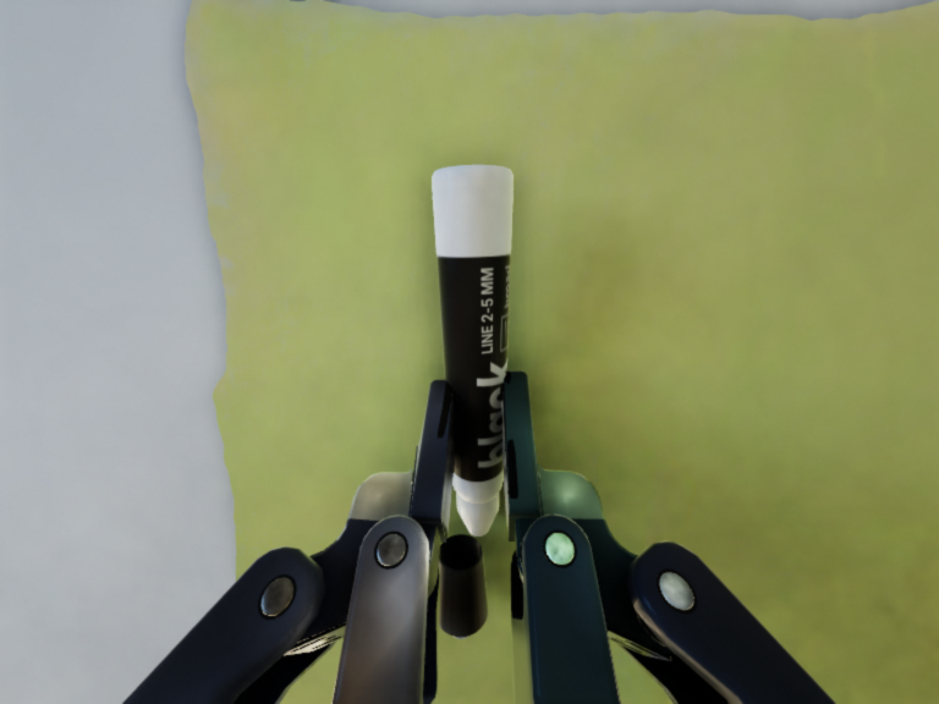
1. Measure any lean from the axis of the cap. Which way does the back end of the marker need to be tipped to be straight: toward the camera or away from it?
The back end needs to be tipped away from the camera.
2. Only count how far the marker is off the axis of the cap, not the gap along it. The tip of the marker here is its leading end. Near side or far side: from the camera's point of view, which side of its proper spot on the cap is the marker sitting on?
Far side
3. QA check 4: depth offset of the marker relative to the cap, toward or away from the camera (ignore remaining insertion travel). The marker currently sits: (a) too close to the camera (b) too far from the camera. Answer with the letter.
b
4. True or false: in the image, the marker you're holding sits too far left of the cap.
False
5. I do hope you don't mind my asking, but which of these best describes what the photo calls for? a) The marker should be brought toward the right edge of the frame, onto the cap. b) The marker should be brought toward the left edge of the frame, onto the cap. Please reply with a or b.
b
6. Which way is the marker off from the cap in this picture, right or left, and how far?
Right, 6.3 mm
